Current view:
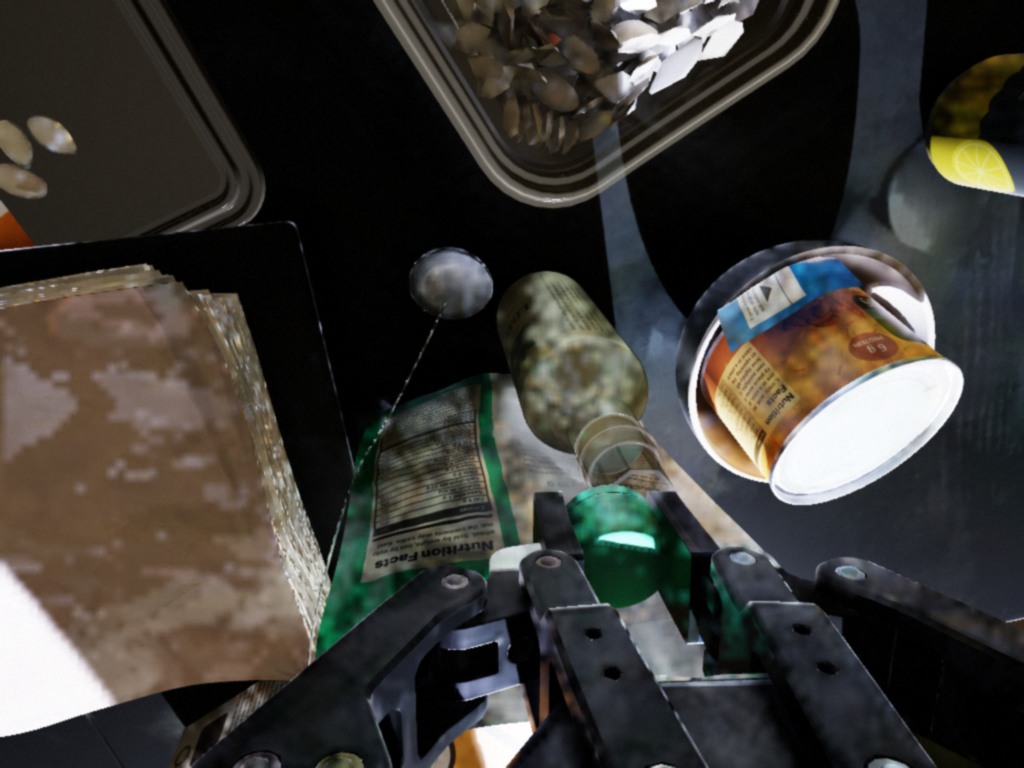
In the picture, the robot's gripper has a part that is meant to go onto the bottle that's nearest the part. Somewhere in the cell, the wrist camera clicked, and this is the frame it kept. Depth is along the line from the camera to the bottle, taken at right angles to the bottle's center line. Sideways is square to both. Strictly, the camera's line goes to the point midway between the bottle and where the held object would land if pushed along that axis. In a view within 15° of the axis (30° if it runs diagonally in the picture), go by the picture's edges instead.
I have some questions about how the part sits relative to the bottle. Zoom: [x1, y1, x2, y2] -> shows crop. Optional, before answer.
[490, 380, 790, 680]
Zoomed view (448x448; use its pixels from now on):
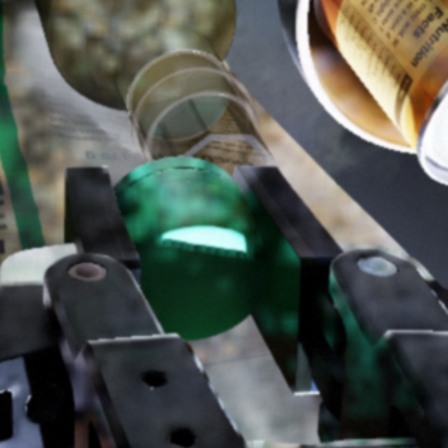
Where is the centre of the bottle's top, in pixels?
(222,178)
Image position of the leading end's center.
(172,215)
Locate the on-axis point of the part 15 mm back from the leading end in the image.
(189,274)
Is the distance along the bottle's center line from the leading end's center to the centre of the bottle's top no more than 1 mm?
No
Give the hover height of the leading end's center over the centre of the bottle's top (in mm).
11.6 mm
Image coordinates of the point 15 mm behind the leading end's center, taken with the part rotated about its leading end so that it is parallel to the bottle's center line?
(196,273)
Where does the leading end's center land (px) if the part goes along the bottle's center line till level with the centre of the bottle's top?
(156,177)
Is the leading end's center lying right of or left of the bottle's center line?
Left
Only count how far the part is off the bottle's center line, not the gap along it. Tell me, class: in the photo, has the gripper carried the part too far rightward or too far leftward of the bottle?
It has carried it too far leftward.
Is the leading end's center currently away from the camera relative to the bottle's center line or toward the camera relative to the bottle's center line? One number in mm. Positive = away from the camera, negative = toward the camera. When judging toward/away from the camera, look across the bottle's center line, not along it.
-6.5
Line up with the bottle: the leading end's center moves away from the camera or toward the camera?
Away
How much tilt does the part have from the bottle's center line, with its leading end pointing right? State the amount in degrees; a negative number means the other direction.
+4
